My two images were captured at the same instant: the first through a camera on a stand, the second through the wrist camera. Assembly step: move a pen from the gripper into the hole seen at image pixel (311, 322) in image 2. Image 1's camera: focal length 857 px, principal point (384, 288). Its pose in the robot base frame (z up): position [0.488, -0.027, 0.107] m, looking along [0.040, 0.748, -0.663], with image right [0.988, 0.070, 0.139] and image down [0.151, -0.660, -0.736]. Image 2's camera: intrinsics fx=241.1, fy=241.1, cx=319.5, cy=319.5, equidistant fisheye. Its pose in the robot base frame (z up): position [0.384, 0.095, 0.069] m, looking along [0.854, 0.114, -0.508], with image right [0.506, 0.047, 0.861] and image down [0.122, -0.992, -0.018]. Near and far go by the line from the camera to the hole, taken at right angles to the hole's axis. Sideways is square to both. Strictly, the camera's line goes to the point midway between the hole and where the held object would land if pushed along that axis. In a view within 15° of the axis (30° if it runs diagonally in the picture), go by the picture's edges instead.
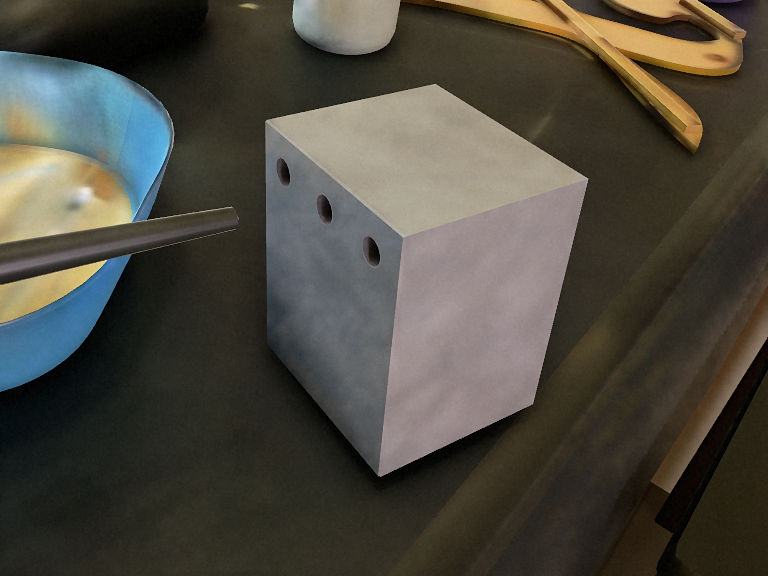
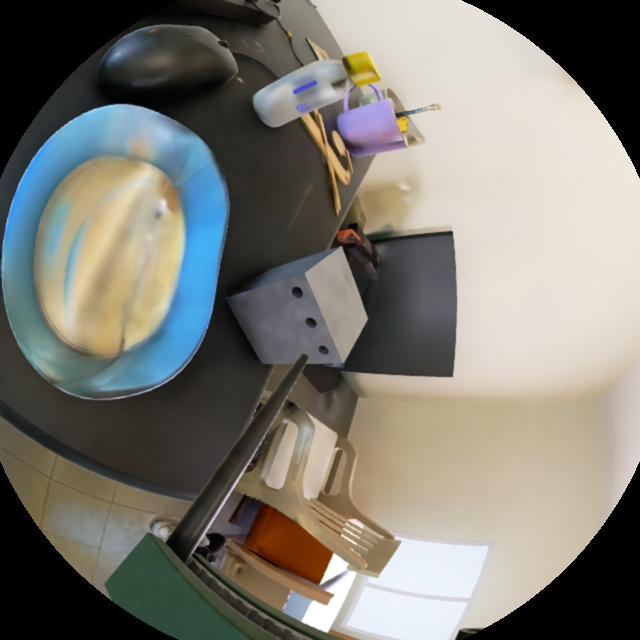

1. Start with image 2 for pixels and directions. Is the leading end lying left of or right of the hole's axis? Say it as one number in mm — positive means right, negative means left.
7.3
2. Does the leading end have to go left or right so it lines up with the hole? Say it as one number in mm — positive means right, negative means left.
-7.3
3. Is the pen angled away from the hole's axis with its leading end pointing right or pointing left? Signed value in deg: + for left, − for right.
3
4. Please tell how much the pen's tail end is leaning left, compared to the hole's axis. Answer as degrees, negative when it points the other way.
-3
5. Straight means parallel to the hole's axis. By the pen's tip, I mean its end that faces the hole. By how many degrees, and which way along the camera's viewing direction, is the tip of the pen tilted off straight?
4° away from the camera
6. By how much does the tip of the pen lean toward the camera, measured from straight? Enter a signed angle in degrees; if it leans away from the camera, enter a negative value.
-4°
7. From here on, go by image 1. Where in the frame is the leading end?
(238, 217)
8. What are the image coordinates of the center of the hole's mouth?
(324, 209)
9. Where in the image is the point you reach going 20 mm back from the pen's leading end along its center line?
(126, 239)
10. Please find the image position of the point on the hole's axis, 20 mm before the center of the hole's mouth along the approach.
(230, 235)
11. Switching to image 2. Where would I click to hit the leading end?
(305, 355)
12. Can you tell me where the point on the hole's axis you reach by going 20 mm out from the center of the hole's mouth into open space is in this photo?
(289, 347)
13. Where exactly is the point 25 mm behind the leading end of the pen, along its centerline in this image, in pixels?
(276, 400)
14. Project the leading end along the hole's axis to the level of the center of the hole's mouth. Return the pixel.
(325, 329)
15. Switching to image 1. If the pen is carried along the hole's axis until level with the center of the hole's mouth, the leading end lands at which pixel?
(337, 190)
